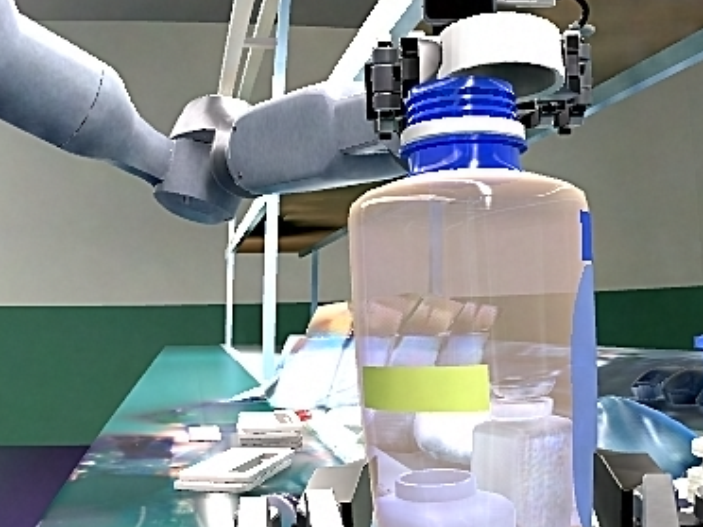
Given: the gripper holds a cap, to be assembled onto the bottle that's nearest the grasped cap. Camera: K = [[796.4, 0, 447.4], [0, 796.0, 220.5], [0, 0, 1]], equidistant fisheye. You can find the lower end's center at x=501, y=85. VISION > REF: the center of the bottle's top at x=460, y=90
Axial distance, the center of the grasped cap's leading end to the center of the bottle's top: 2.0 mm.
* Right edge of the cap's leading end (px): x=564, y=82
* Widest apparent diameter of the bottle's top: 105 px
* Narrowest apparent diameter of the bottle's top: 28 px
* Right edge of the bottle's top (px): x=513, y=88
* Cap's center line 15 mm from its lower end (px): x=498, y=37
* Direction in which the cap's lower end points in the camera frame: [0.04, 0.98, -0.18]
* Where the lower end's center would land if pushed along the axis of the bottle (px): x=502, y=91
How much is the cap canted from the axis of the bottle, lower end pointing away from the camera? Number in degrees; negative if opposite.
-4
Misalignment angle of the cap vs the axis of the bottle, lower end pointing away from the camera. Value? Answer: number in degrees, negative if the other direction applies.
-4
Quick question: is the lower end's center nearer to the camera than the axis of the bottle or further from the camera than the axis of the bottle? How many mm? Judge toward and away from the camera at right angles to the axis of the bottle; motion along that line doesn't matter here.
Further, 3 mm
